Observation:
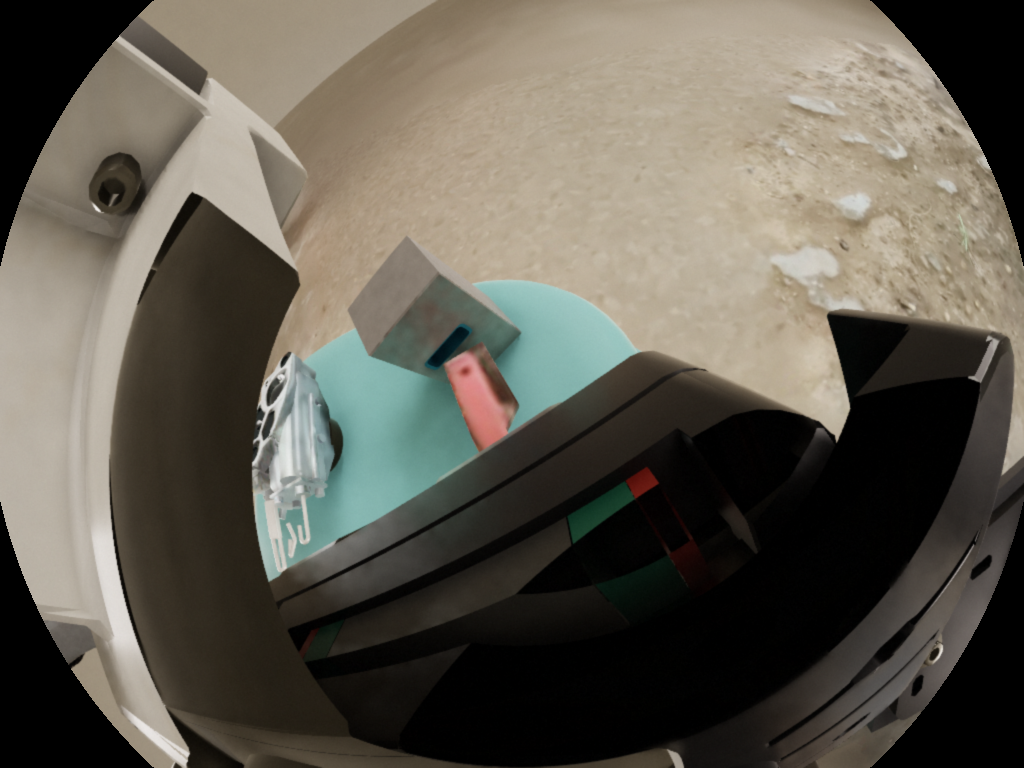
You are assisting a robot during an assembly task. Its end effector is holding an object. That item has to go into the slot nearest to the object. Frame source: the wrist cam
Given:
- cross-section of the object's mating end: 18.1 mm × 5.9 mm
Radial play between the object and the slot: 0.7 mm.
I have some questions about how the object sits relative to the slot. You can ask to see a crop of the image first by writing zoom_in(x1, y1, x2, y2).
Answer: zoom_in(370, 290, 560, 480)
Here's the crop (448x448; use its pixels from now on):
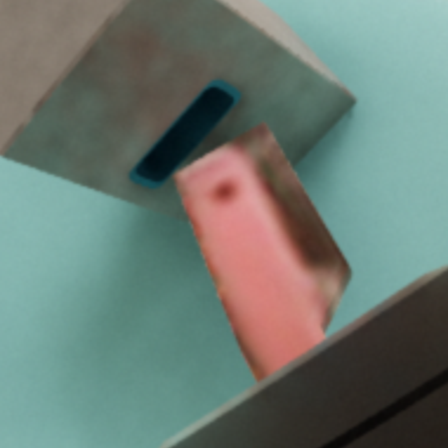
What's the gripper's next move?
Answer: Swing the object's back end 7 degrees to the right and 3 degrees away from the viewer, pivoting on its leading end. Roll it 23 degrees anticlockwise, as seen from its back end. Move the object 3 mm to the left and 5 mm toward the viewer. Then slide it straight in.
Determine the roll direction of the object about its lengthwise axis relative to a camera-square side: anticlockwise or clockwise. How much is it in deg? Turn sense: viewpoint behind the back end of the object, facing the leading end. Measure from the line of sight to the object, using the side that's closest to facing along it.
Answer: 0 degrees
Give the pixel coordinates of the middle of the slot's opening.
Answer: (184, 135)
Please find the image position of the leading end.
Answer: (220, 152)
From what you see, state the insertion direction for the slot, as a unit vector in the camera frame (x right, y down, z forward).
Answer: [-0.55, -0.69, 0.47]
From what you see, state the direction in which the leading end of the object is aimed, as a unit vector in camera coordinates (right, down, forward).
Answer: [-0.43, -0.74, 0.52]
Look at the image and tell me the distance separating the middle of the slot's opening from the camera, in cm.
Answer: 13.8 cm
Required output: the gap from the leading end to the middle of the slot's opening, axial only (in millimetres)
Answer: 3 mm
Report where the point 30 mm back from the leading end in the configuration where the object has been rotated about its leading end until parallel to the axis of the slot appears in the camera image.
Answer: (320, 284)
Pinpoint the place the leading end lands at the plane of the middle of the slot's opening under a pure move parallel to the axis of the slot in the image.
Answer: (212, 141)
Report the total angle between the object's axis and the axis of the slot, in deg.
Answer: 8 degrees
